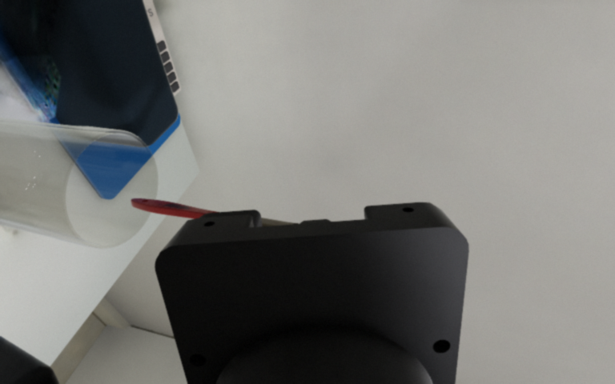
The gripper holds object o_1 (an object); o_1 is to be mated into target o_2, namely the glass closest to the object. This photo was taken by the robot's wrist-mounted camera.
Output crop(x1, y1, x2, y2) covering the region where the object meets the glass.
crop(0, 90, 240, 330)
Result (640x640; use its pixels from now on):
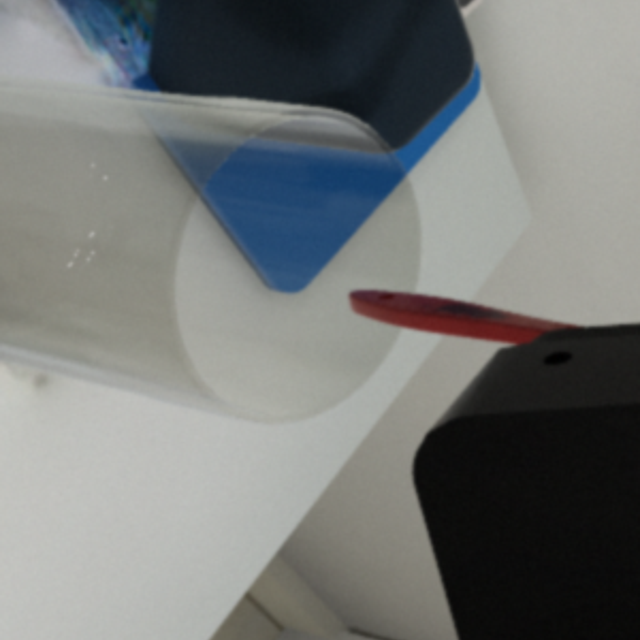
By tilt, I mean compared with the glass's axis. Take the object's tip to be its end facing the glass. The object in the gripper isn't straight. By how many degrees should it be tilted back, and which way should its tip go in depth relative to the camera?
14°, tip toward the camera
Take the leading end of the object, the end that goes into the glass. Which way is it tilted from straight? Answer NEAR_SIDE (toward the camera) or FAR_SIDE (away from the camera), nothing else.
FAR_SIDE
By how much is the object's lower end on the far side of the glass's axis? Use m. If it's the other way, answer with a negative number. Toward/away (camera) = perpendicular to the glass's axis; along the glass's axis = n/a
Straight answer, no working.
0.010
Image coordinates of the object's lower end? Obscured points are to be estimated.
[352, 299]
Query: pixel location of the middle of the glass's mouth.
[316, 268]
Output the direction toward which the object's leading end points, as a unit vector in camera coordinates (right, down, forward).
[-0.88, -0.10, 0.46]
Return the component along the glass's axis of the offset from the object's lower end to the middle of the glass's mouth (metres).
0.005 m
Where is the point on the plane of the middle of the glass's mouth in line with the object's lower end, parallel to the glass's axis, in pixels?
[338, 297]
